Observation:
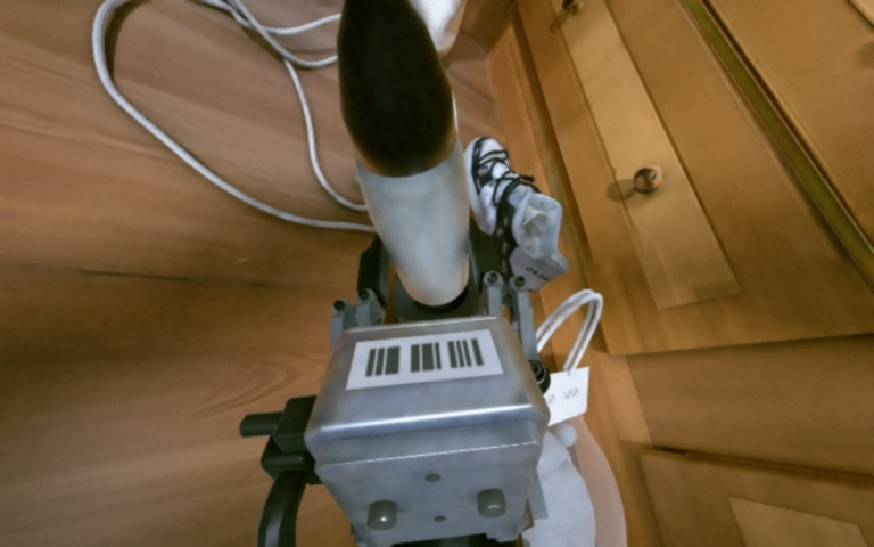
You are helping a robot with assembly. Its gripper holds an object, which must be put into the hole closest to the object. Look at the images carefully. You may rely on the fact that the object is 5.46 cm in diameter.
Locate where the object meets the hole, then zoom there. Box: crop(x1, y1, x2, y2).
crop(160, 0, 570, 410)
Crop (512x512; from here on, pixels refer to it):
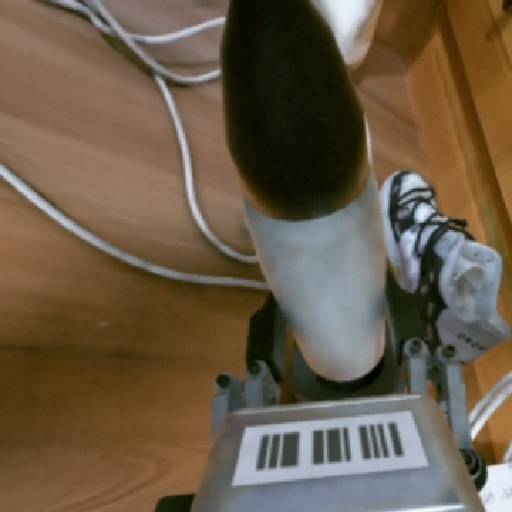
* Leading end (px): (343, 345)
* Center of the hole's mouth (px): (347, 356)
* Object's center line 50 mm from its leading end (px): (334, 303)
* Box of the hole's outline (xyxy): [310, 324, 384, 392]
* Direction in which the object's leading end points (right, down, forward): [0.10, 0.46, 0.88]
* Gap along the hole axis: 29.3 mm
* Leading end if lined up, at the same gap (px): (342, 337)
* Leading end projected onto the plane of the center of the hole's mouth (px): (347, 363)
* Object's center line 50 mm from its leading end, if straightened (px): (334, 301)

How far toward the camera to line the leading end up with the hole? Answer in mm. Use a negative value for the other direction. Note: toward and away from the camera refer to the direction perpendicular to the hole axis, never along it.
-5.7

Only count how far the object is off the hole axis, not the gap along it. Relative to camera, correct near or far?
Far
